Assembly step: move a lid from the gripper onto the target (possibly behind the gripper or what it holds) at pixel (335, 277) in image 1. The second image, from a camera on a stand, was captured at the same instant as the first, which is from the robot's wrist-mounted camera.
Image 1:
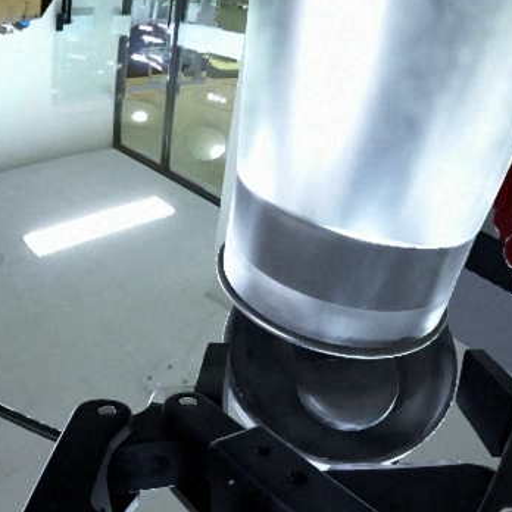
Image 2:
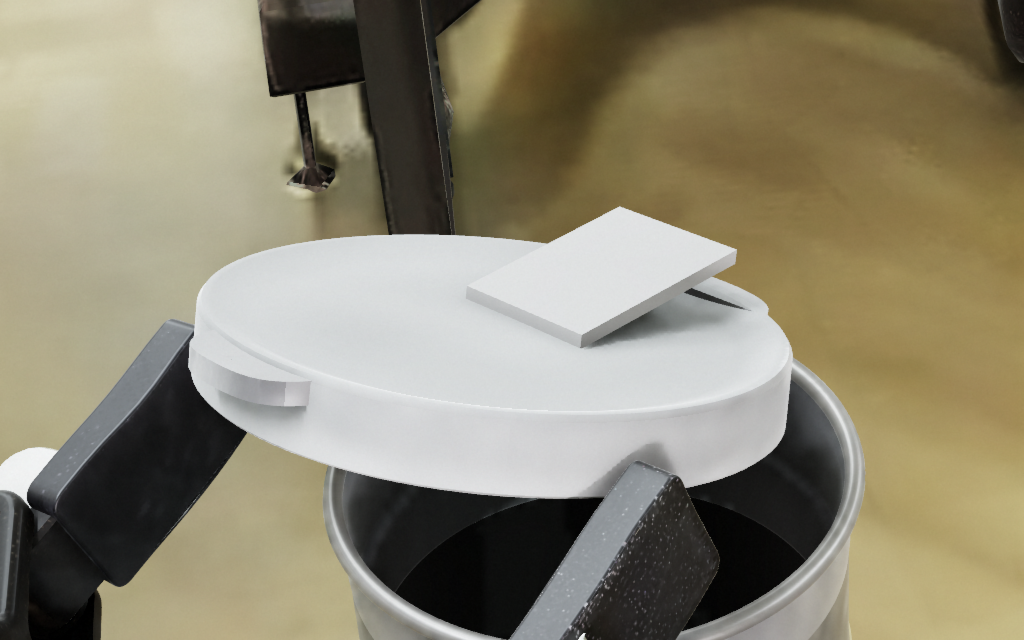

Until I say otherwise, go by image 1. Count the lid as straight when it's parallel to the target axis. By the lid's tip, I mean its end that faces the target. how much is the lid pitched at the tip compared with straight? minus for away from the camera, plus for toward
+22°

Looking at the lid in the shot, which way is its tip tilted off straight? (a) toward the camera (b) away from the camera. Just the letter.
a

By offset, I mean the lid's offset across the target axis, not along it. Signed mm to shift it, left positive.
11.0 mm

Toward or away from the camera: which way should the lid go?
Away from the camera

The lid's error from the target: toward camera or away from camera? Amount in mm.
Toward camera, 10.6 mm.
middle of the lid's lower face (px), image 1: (346, 345)
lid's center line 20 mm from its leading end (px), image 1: (335, 368)
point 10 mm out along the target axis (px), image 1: (328, 300)
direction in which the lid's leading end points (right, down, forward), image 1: [0.09, -0.57, -0.82]
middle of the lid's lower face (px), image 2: (488, 396)
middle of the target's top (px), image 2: (591, 465)
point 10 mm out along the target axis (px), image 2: (587, 413)
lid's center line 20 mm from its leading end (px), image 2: (501, 265)
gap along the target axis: 19.2 mm
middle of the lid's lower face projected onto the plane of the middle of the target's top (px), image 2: (499, 495)
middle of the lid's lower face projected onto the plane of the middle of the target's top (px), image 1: (361, 302)
